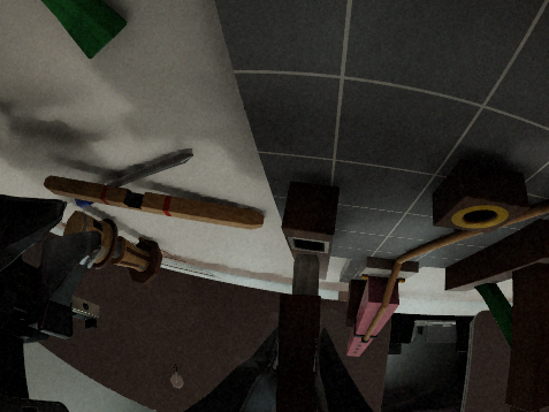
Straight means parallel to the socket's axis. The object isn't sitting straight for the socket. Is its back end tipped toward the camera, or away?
Away
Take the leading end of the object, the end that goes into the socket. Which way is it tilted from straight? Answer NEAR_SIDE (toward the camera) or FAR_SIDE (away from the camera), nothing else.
NEAR_SIDE
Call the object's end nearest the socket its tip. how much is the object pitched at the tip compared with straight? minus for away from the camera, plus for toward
+3°
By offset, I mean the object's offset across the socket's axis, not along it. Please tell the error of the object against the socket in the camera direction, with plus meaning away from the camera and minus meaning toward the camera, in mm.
+4.7 mm
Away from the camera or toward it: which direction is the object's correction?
Toward the camera.
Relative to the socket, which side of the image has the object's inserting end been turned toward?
Left
